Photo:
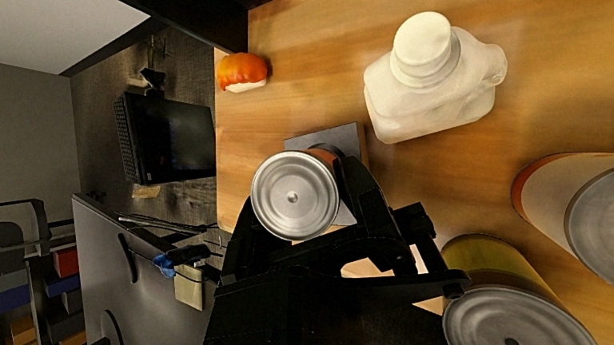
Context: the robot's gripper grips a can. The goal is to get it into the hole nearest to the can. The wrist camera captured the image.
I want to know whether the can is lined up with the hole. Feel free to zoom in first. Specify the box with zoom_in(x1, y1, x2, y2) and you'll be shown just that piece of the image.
zoom_in(210, 70, 410, 270)
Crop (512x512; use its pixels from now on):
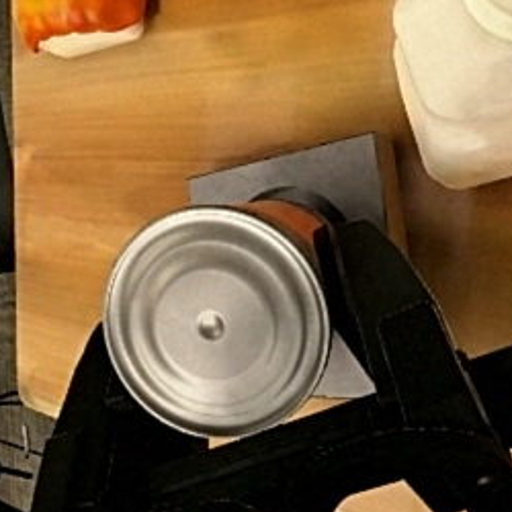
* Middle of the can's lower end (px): [275, 273]
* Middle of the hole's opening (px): [286, 263]
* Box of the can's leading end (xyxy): [205, 199, 350, 345]
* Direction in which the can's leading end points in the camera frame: [0.25, -0.13, 0.96]
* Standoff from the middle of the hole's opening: 9.5 mm
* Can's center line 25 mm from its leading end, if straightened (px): [227, 284]
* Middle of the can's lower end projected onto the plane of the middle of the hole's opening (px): [290, 270]
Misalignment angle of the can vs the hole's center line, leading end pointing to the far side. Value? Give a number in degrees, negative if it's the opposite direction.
16
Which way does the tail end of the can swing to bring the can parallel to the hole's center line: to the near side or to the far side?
Far side
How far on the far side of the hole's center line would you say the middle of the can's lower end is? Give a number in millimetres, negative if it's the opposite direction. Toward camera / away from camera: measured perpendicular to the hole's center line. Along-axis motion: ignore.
-0.9
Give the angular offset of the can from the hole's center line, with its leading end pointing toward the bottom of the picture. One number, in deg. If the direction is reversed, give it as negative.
-6
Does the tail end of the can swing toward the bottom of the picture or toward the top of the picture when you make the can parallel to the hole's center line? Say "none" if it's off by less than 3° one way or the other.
Up
